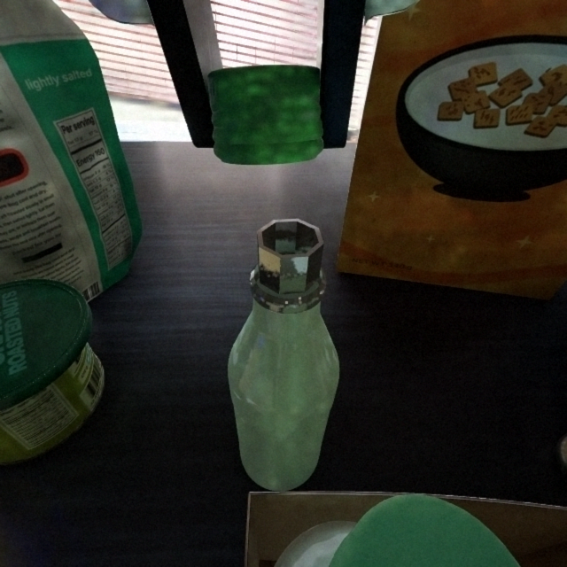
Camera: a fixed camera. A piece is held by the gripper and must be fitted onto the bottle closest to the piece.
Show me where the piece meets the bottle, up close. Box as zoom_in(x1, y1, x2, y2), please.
zoom_in(120, 0, 420, 300)
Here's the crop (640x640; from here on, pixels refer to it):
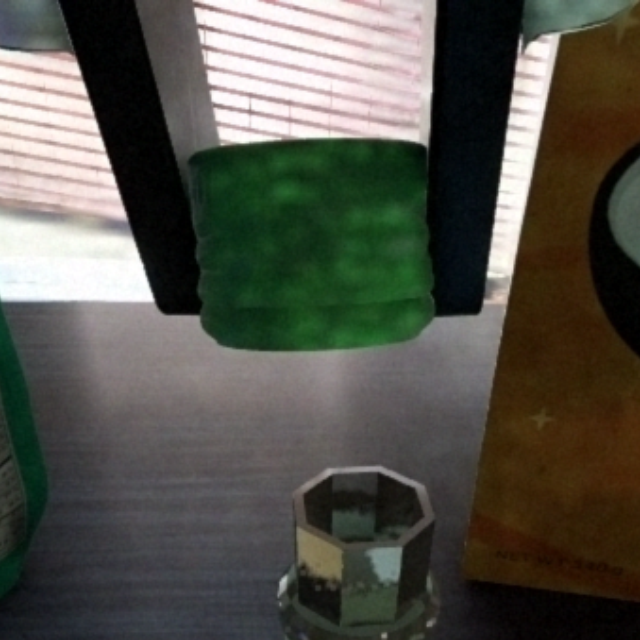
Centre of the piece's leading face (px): (319, 337)
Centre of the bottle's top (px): (363, 505)
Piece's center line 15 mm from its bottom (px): (311, 185)
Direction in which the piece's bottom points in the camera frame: [0.04, 0.89, 0.45]
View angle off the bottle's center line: 54°
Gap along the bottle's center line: 25.9 mm
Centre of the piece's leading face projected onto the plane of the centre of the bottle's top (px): (319, 519)
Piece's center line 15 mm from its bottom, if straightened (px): (319, 190)
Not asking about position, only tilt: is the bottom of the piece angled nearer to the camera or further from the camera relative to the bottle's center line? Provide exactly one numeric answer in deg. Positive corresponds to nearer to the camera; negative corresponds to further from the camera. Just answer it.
17
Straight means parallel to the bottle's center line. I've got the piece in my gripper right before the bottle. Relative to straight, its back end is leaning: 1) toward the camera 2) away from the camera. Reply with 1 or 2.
2
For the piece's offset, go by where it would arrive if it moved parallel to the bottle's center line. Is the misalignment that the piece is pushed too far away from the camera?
No
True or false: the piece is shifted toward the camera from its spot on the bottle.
True
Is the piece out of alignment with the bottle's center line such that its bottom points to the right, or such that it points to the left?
Right
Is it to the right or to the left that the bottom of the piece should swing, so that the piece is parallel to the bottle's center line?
Left
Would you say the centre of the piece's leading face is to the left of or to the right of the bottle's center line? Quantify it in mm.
Left, 6.0 mm
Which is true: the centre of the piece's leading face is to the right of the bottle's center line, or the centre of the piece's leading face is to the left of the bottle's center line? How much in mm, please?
Left, 6.0 mm
